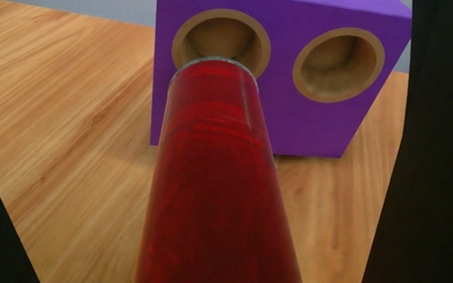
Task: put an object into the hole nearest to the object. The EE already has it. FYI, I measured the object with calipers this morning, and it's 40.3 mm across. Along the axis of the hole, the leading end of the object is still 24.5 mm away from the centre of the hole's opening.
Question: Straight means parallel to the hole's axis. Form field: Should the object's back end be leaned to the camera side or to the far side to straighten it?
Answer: The back end should be leaned 4° to the far side.

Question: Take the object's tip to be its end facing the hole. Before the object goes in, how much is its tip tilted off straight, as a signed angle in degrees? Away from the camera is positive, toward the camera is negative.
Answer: +4°

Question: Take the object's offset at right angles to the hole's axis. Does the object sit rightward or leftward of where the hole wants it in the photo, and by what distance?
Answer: Leftward, 4.5 mm

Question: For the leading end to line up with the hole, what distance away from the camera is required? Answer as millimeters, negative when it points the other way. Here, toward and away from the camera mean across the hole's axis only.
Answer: -5.8

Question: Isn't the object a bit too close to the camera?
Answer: No
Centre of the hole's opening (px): [221, 54]
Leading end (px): [213, 94]
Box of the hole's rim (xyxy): [180, 17, 262, 85]
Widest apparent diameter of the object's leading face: 90 px
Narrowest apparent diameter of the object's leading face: 72 px
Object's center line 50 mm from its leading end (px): [215, 191]
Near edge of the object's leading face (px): [212, 55]
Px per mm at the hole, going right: 2.0
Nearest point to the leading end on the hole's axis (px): [223, 84]
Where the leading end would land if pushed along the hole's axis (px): [213, 63]
